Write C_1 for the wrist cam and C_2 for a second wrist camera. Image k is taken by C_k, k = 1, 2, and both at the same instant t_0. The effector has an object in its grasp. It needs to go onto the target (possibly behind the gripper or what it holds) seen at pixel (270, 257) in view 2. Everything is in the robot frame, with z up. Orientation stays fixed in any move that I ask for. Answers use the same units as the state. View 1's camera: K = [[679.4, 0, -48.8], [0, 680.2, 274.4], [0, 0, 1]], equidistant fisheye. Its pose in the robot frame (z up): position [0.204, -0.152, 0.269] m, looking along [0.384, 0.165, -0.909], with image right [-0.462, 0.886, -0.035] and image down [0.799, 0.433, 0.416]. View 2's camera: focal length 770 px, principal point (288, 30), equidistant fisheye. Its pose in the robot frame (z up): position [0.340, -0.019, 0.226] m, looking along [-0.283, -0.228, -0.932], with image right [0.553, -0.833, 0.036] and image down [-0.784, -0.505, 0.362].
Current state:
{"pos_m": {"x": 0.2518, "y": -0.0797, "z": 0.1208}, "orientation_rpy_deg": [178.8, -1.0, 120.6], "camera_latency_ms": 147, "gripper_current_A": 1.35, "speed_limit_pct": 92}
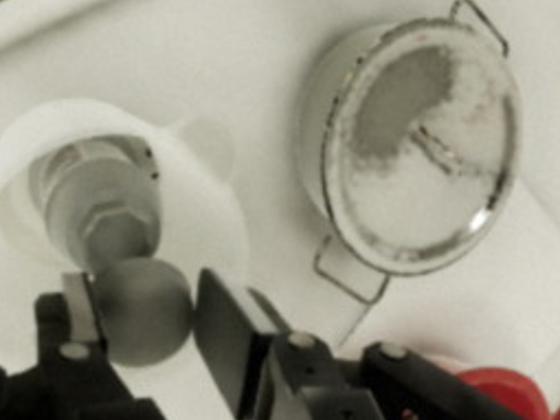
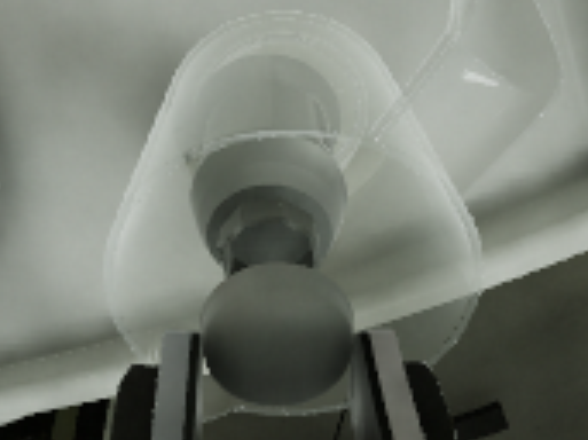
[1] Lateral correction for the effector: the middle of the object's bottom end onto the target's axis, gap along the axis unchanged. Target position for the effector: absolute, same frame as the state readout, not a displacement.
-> {"x": 0.2468, "y": -0.0819, "z": 0.1208}
